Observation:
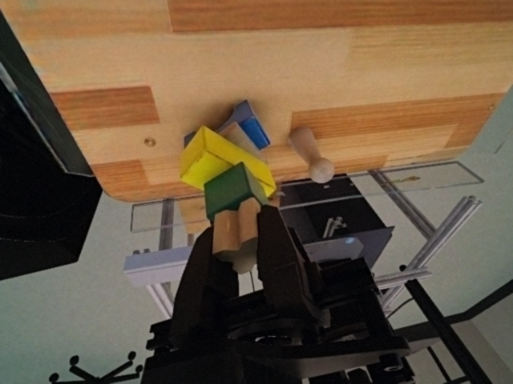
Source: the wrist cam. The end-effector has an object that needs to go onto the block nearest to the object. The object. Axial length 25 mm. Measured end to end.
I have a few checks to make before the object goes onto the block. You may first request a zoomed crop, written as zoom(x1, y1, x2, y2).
zoom(180, 140, 330, 290)
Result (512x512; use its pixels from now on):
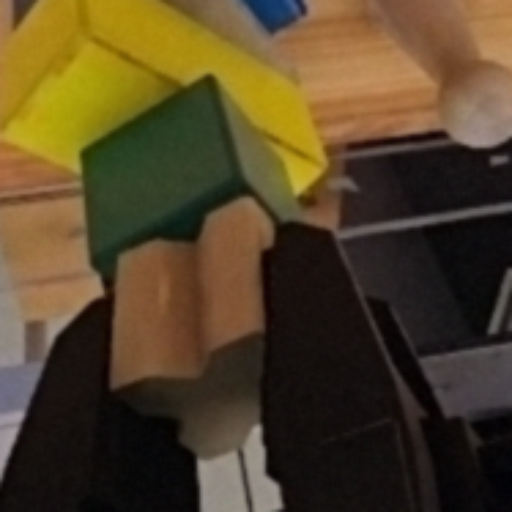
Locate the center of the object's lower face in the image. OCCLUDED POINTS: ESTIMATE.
[223, 268]
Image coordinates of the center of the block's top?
[210, 270]
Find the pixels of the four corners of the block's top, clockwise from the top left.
[85, 268], [243, 179], [324, 272], [183, 346]
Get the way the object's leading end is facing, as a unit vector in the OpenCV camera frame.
[-0.06, -0.69, 0.72]
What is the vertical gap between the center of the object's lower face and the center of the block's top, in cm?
0.33
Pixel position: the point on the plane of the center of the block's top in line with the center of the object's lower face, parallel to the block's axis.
[219, 253]
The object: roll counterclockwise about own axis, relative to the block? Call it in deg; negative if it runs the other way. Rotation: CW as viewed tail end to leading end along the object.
1.3
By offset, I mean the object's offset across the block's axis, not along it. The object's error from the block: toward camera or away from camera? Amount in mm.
Toward camera, 3.8 mm.
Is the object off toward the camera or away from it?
toward
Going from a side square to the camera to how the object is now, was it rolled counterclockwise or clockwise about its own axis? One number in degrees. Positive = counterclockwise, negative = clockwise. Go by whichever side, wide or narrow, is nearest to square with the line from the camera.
30.7
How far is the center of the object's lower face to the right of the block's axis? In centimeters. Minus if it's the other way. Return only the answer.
0.21
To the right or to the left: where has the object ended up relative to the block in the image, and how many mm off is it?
To the right, 2.1 mm
